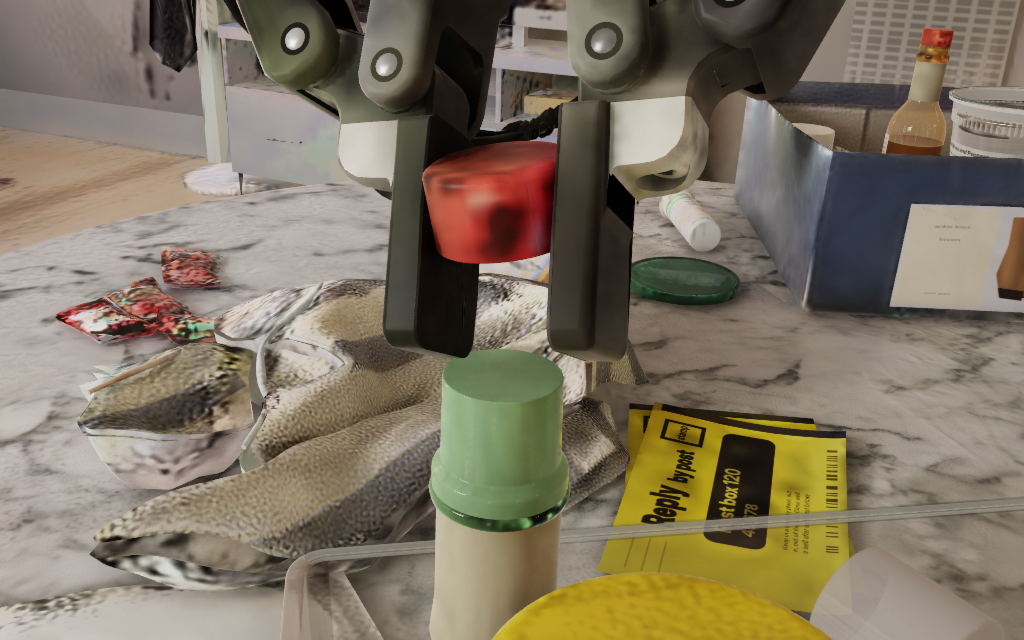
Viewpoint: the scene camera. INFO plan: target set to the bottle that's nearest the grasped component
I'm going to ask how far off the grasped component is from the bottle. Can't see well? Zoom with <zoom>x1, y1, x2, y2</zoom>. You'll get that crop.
<zoom>300, 130, 730, 560</zoom>
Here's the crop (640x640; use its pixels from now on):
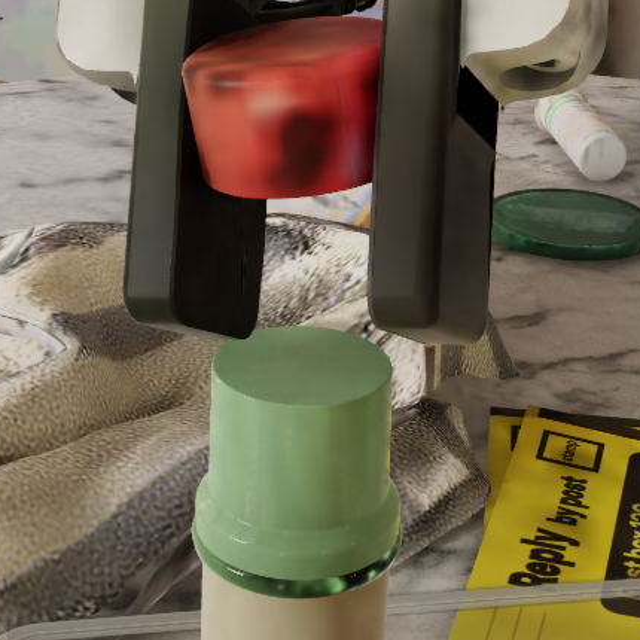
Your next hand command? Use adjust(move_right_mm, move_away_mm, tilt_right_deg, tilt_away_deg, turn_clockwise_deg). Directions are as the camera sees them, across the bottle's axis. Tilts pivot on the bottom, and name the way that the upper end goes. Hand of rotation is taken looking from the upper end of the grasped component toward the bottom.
adjust(-0.3, 4.0, 9, 1, 0)
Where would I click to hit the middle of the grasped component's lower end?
(311, 160)
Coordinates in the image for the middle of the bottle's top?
(302, 362)
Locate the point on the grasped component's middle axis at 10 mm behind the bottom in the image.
(299, 71)
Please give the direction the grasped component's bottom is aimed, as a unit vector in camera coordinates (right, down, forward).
[0.13, 0.91, 0.40]
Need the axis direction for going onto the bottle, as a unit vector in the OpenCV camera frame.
[-0.03, 0.92, 0.40]
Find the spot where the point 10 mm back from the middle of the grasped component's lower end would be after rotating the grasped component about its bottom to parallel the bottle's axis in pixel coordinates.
(314, 70)
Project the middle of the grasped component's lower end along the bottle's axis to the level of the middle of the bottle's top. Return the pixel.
(304, 378)
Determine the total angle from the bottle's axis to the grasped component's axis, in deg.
9.3 deg
